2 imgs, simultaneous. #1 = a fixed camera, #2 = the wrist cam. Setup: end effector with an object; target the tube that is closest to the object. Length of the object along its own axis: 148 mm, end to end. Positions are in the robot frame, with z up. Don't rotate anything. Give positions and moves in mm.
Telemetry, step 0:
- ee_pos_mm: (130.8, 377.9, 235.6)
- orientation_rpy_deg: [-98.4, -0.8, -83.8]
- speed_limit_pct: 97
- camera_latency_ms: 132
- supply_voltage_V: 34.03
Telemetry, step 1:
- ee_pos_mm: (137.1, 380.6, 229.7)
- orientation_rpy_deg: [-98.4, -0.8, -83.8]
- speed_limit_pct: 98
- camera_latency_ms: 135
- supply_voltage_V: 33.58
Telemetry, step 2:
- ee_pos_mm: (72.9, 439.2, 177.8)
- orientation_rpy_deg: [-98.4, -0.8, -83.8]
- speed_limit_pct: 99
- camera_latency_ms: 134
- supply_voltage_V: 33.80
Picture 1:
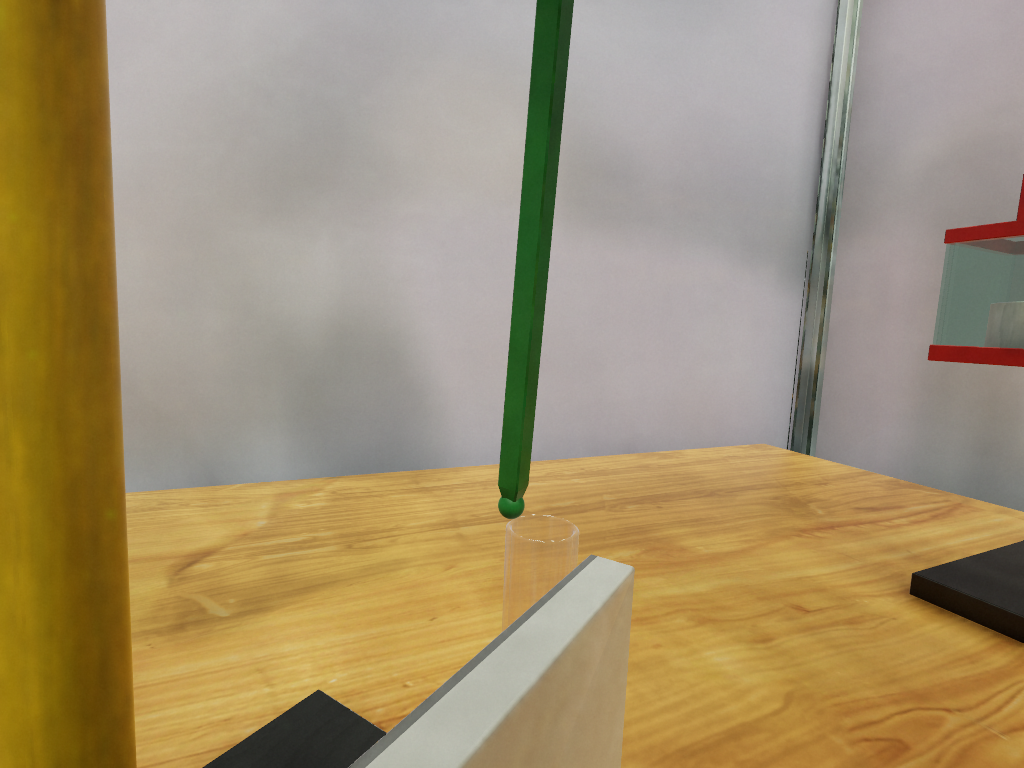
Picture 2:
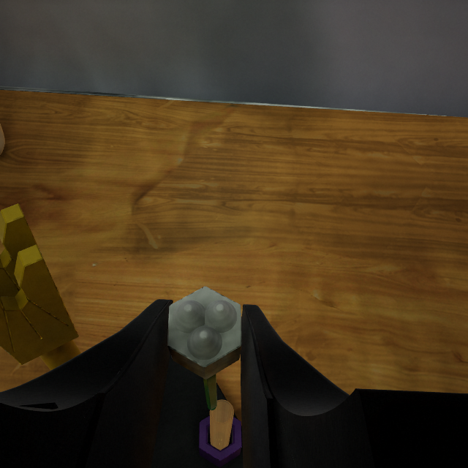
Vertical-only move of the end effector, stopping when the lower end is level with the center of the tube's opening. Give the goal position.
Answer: (72.9, 439.2, 176.3)
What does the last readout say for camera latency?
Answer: 134 ms
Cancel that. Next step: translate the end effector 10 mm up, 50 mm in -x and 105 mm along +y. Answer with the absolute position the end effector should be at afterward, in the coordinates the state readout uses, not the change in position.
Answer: (22.9, 544.2, 187.8)
